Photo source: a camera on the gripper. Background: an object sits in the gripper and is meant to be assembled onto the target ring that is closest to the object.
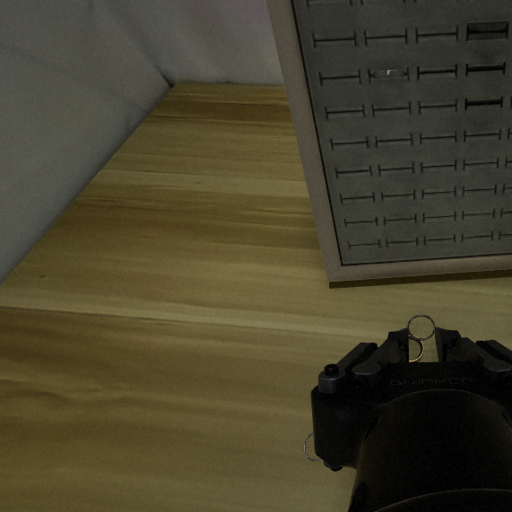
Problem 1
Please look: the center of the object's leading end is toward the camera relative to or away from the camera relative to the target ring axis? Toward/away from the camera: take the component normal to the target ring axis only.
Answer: away

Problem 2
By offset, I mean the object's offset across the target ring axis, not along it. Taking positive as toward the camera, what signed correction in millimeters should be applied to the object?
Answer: +13.1 mm

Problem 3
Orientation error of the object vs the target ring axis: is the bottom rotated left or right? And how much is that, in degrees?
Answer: left, 1°
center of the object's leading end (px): [421, 327]
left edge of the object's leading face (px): [407, 327]
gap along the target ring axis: 7.3 mm
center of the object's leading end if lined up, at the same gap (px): [409, 344]
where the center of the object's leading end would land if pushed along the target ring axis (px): [421, 331]
